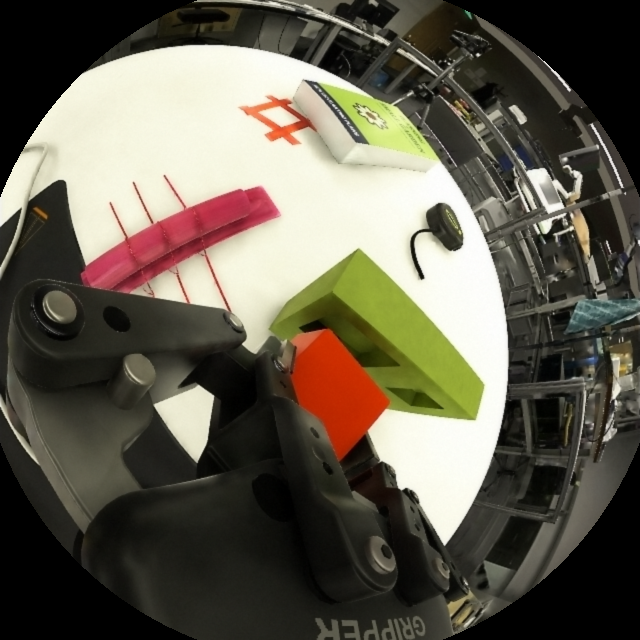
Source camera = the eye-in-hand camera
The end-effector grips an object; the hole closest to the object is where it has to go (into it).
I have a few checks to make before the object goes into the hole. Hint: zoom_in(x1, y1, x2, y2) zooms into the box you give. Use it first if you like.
zoom_in(270, 220, 490, 440)
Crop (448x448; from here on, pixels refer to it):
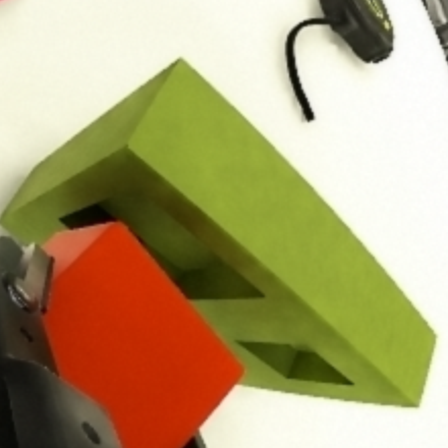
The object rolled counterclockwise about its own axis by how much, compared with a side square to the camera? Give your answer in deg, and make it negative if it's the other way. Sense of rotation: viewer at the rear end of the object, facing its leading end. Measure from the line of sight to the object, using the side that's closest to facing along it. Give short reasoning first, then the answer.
Across its leading end, its midline runs from x=84, y=224 to x=197, y=354
Square to the camera, that would run from x=77, y=231 to x=211, y=356
So it's rolled about 21° clockwise
Final answer: -21
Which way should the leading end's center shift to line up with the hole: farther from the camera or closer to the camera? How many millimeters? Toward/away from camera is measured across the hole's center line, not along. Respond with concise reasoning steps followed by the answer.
Leading end at x=144, y=294, hole at x=154, y=256
Gap along the axis ≈ 15.4 mm
Pushed straight in, it lands at x=168, y=247
Its miss has a component of 14.5 px closer to the camera
Scale that way ≈ 1.3 px/mm
Offset = 14.5 / 1.3 = 11.2 mm
Final answer: 11.2 mm farther
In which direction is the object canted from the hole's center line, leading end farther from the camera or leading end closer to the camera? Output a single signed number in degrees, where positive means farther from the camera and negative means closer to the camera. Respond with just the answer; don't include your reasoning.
-1
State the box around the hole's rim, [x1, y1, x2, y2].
[56, 186, 268, 300]
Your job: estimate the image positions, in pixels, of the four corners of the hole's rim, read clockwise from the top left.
x=56, y=219, x=134, y=186, x=268, y=297, x=167, y=300
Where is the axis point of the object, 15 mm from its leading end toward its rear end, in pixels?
x=105, y=334
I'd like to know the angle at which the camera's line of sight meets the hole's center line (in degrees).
69
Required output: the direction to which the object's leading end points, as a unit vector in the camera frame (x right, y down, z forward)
[0.69, -0.65, 0.33]
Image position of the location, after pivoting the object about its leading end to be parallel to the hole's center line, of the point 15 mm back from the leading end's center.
x=118, y=343
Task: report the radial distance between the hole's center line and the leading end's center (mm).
11.4
